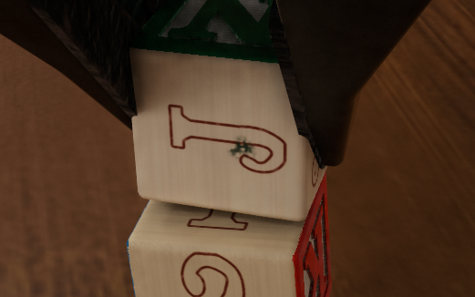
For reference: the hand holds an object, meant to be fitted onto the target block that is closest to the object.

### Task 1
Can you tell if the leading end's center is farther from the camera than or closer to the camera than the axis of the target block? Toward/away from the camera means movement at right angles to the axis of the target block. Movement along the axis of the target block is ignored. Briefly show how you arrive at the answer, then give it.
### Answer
Leading end at (242, 168), target block at (228, 198)
Gap along the axis ≈ 2.7 mm
Pushed straight on, it lands at (244, 180)
Its miss has a component of 16.9 px farther from the camera
Scale that way ≈ 2.98 px/mm
Offset = 16.9 / 2.98 = 5.7 mm
=> Farther
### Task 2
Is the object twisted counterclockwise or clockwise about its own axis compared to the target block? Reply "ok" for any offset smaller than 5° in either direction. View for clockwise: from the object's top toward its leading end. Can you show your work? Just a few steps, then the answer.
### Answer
Across its leading end, its midline runs from (164, 157) to (324, 179)
Matched to the target block, that would run from (163, 159) to (325, 176)
So it's rolled about 3° clockwise
=> ok
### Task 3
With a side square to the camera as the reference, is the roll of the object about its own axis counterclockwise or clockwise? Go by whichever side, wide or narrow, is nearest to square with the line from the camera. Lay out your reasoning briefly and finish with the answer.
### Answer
Across its leading end, its midline runs from (164, 157) to (324, 179)
Square to the camera, that would run from (159, 170) to (326, 166)
So it's rolled about 17° clockwise
=> Clockwise
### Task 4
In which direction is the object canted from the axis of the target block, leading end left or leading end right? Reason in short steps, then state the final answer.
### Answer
Leading end at (242, 168)
30 mm back along its center line: (239, 16)
If it were straight, that would be at (228, 15)
The difference has a component of 10.9 px right
At about 6.0 px/mm, that's 10.9 / 6.0 = 1.8 mm
Its top leans asin(1.8 / 30) = 3° that way, so its leading end points left
=> Left
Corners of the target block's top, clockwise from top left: (170, 151), (326, 159), (296, 254), (122, 242)
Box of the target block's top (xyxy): [122, 151, 326, 254]
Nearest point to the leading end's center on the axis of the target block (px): (227, 186)
